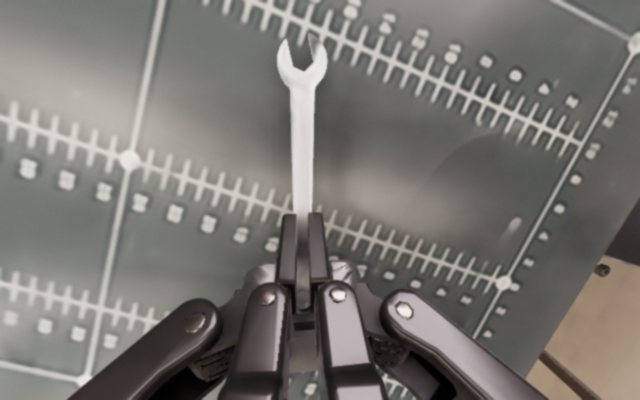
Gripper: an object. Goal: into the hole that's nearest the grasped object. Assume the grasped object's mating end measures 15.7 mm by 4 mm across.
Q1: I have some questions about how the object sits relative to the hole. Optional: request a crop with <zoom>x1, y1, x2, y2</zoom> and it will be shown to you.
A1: <zoom>210, 210, 370, 370</zoom>
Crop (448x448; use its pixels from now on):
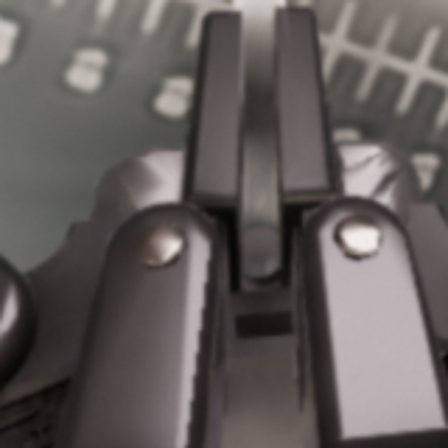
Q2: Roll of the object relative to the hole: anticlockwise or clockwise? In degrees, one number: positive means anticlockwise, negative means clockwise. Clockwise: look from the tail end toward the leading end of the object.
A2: 1
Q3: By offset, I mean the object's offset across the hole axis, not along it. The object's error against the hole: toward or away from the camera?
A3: Away
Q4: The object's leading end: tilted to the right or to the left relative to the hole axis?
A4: Left
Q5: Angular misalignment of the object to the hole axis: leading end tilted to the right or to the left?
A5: Left
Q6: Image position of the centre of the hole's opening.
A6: [281, 323]
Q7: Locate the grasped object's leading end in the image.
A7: [258, 284]
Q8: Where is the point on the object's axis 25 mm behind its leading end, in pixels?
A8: [258, 163]
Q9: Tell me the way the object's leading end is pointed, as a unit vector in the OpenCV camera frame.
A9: [-0.02, 0.98, 0.20]
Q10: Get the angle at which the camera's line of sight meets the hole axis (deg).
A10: 49
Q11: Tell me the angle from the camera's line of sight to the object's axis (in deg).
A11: 52
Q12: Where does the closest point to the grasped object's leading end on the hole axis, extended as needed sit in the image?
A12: [281, 314]
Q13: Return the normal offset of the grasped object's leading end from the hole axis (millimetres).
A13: 9.2
